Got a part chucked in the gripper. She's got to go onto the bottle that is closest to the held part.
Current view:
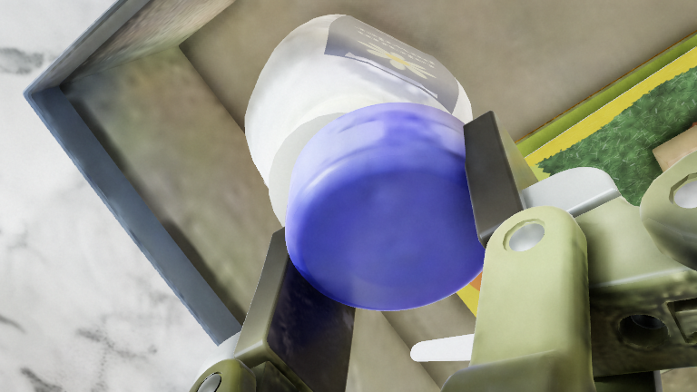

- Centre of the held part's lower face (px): [389, 186]
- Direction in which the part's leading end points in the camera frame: [-0.02, -0.63, 0.78]
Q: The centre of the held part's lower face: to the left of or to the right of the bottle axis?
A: Right
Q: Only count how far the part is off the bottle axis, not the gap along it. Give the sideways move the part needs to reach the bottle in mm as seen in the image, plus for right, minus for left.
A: -9.3 mm
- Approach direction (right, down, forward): [0.08, -0.36, 0.93]
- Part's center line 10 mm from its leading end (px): [393, 219]
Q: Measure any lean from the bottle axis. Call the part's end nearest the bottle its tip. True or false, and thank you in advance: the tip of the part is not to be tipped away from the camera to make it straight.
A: False
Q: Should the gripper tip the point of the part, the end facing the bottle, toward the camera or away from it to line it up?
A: Away from it
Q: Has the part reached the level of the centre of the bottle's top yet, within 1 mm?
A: No
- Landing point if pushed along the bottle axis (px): [390, 159]
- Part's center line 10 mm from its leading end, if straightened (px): [388, 205]
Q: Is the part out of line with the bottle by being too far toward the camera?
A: Yes
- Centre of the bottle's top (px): [345, 188]
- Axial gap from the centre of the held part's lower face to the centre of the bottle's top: 18.2 mm
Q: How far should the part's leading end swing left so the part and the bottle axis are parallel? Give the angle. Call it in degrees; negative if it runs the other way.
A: -8
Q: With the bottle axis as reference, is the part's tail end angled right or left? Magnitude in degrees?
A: 8° right
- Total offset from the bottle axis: 12.7 mm
